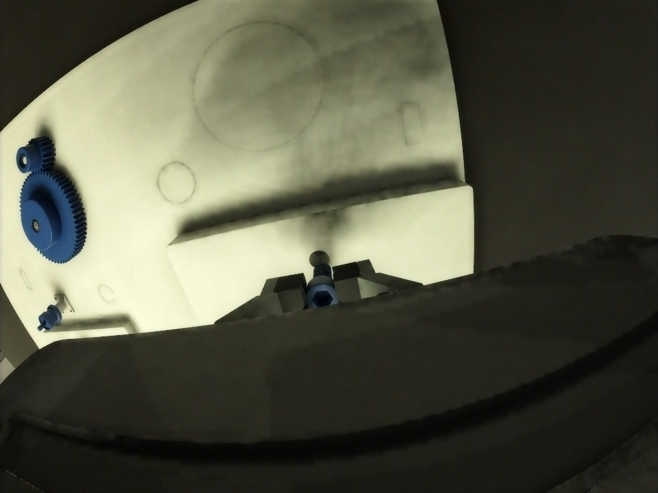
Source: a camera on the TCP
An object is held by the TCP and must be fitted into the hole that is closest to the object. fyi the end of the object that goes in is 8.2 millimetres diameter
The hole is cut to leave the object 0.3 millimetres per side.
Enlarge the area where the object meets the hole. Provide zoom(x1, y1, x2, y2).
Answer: zoom(260, 210, 370, 320)
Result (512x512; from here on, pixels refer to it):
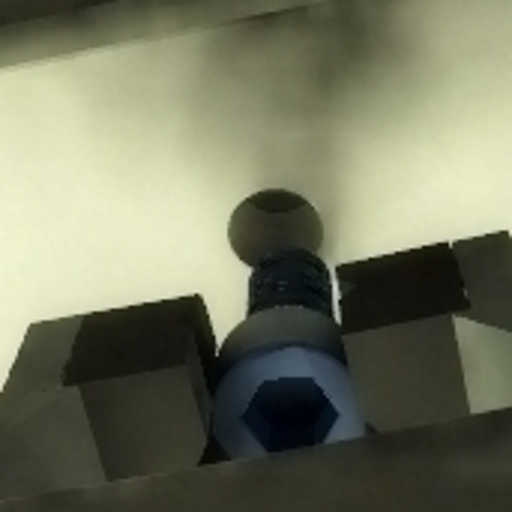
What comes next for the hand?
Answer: Tilt the object's rear end 7.5 degrees to the far side, pivoting on its leading end. Shift the object 1.6 mm left and 3.8 mm to the near side. Then slide it straight in.
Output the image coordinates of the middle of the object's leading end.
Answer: [290, 284]
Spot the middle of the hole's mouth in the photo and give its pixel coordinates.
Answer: [275, 232]
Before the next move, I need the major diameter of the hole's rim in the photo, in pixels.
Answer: 92
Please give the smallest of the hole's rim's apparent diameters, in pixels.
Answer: 81
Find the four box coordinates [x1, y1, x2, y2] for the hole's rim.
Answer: [229, 191, 320, 272]
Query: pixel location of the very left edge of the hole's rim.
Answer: [229, 231]
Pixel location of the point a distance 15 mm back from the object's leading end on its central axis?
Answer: [288, 348]
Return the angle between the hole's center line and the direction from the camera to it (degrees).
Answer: 27.3
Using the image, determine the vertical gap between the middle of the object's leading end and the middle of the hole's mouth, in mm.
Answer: 3.6
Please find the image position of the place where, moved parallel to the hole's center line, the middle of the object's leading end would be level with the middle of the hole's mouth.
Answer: [290, 266]
